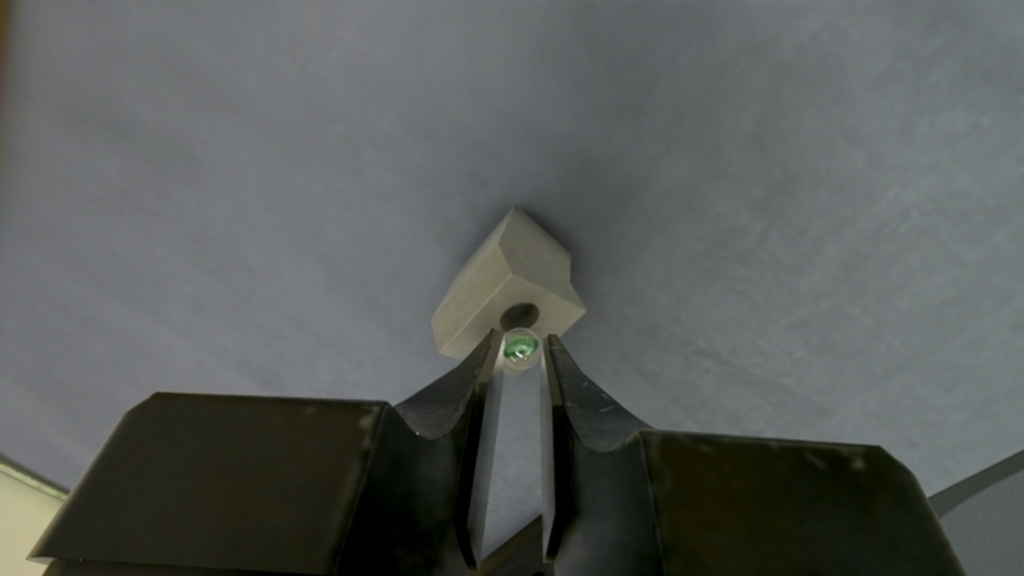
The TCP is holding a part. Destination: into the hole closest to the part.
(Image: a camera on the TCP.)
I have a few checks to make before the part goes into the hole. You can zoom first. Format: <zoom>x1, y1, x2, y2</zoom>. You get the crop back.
<zoom>470, 280, 570, 380</zoom>
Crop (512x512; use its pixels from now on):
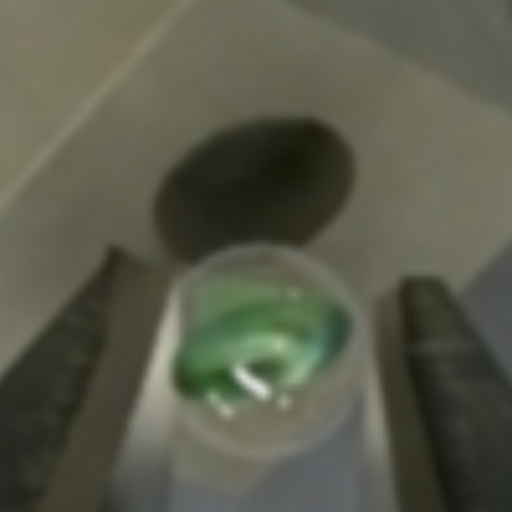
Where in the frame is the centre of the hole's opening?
(254,195)
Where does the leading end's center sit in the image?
(231,263)
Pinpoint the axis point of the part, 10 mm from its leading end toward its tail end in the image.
(274,389)
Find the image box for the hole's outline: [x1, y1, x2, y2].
[152, 115, 355, 270]
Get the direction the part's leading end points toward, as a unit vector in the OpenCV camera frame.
[-0.28, -0.77, 0.58]
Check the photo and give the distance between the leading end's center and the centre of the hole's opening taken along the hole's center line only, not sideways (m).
0.0045
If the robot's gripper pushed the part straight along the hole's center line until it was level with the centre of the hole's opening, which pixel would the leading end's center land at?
(212,217)
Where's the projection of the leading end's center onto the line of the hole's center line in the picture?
(275,241)
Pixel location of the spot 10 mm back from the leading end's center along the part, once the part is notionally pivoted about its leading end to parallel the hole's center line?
(277,375)
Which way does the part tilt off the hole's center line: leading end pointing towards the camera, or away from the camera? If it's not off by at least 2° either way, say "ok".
Towards
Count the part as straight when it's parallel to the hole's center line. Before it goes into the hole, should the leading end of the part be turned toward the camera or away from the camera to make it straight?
away
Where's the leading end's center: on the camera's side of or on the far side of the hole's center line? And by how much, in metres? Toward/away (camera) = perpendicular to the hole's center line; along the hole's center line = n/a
0.0004 m to the far side
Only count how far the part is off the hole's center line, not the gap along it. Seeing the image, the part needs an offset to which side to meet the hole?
The right
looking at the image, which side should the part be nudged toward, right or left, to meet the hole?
right
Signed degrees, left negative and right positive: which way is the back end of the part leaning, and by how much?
-3.1°
